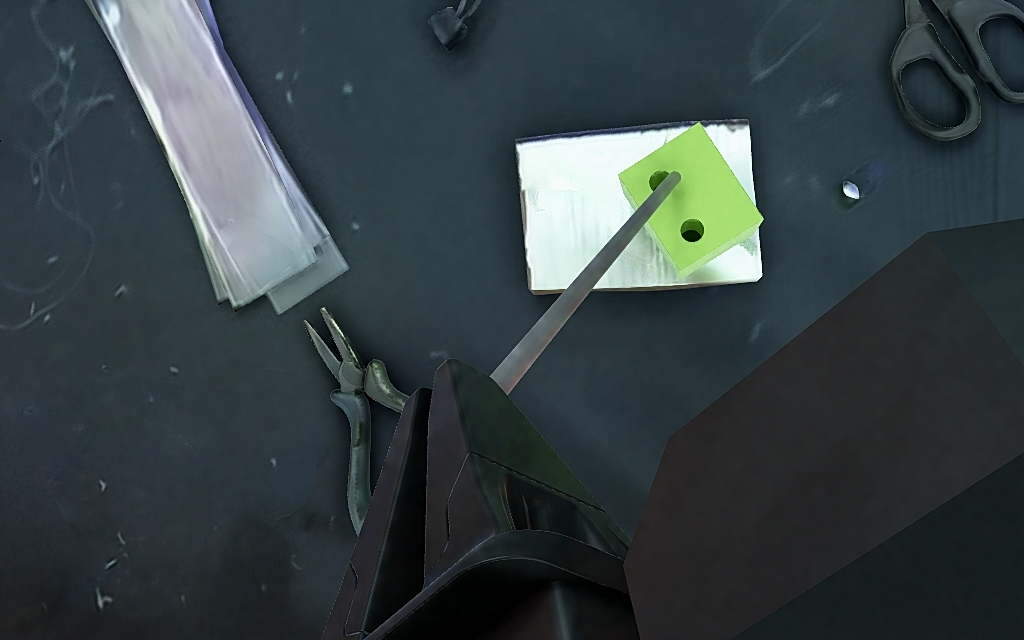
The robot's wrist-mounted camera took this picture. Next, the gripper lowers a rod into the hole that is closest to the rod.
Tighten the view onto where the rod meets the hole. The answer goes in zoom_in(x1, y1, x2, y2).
zoom_in(620, 130, 720, 230)
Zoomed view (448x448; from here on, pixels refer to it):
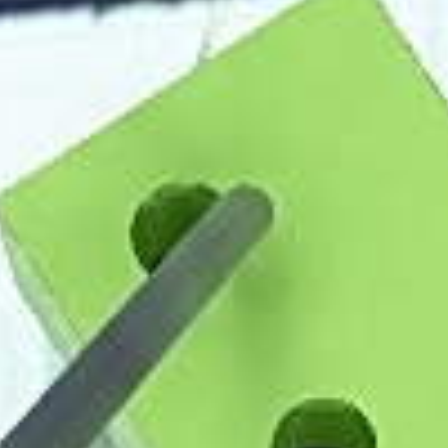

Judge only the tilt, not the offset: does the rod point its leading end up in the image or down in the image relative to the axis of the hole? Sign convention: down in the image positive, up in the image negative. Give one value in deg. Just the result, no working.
-22

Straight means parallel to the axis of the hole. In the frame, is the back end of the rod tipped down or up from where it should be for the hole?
down

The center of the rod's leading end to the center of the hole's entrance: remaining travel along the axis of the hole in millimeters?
Hard to tell when looking along the axis: about 0 to 30 mm. A side view would settle it.
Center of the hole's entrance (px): (184, 234)
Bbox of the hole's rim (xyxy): [130, 181, 237, 287]

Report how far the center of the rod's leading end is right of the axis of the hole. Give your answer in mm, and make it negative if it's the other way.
5
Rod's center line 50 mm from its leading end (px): (133, 346)
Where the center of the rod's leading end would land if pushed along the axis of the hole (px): (245, 220)
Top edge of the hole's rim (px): (183, 180)
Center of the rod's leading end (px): (245, 213)

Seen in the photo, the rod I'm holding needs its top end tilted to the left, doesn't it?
No

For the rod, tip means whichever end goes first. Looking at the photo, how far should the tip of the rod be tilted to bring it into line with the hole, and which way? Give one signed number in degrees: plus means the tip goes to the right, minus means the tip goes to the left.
-10°
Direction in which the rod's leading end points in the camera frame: [0.32, -0.33, 0.89]
